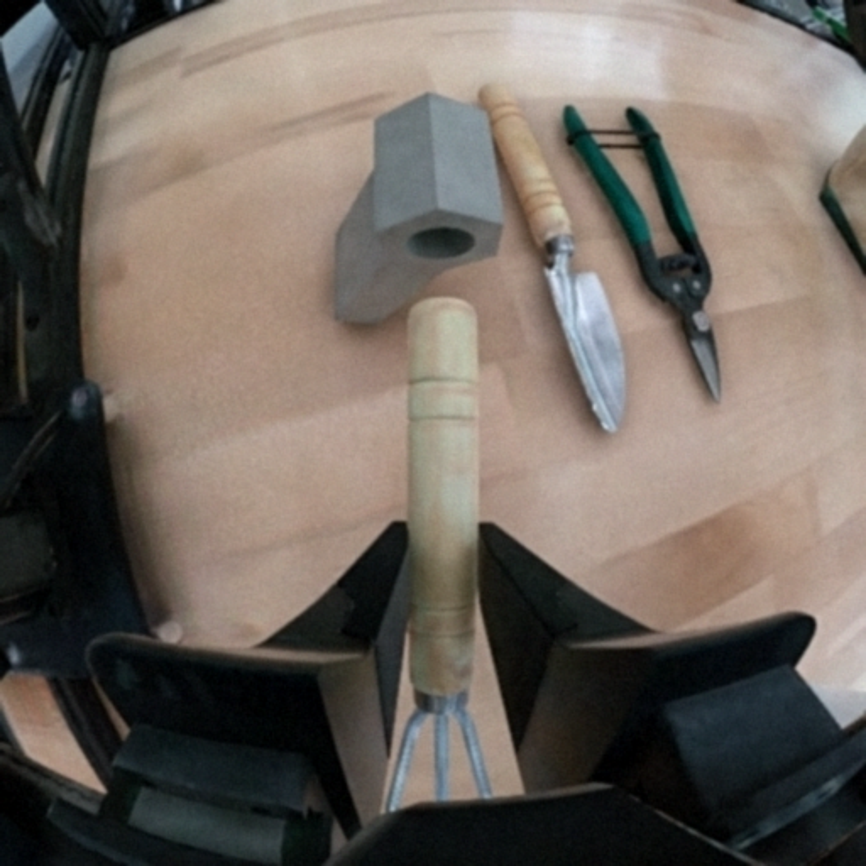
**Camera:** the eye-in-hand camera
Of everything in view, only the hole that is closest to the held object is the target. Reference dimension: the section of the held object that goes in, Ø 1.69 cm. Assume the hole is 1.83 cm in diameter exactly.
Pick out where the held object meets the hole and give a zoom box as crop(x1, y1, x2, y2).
crop(190, 120, 610, 540)
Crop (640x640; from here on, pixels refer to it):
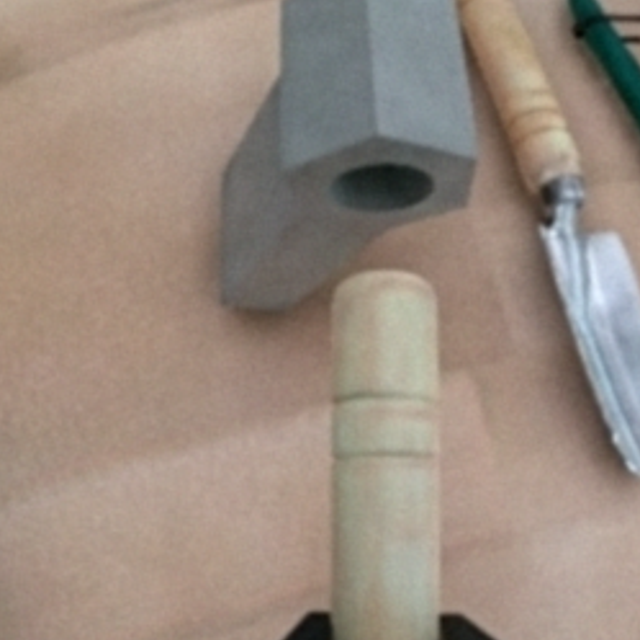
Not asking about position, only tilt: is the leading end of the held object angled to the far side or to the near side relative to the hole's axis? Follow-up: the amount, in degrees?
0°
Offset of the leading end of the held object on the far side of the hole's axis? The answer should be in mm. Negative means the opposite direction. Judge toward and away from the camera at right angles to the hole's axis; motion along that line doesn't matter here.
-0.1
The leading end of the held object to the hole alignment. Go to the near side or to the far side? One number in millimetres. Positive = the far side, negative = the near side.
0.1
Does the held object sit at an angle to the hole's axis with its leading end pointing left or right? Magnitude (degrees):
right, 3°
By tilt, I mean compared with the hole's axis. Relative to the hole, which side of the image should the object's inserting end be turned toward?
Left
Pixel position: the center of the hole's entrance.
(381, 189)
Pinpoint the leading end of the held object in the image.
(384, 280)
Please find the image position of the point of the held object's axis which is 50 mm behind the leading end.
(384, 591)
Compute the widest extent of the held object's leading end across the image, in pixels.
92 px
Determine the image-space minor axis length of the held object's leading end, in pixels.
31 px
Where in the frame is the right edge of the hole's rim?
(435, 186)
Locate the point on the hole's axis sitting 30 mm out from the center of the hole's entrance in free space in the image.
(393, 356)
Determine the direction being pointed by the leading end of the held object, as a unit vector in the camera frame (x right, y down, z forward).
[0.00, -1.00, 0.05]
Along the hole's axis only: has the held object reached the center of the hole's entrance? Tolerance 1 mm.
no
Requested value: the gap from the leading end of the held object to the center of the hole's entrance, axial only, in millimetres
17.1 mm
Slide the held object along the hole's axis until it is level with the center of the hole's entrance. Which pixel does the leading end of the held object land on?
(378, 189)
